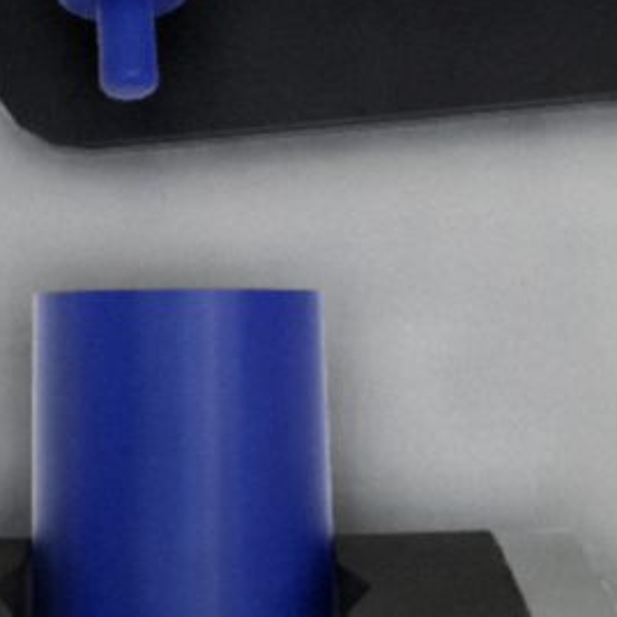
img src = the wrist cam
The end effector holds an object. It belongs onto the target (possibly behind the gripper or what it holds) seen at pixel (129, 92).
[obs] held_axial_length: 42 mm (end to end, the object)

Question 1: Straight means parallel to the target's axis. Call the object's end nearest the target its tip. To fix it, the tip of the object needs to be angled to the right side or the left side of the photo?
It needs to be angled to the left side.

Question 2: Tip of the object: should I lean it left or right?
Left.

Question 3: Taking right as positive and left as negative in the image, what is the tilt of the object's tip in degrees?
4°

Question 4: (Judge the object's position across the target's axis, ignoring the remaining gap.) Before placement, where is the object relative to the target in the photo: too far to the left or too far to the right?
It's too far to the right.

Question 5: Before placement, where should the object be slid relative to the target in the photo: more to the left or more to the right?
It should be slid more to the left.

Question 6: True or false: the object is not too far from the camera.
True

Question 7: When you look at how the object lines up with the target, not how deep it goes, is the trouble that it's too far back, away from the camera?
No

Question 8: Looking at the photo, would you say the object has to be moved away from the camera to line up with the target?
Yes

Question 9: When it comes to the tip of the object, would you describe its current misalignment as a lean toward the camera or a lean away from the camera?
Toward
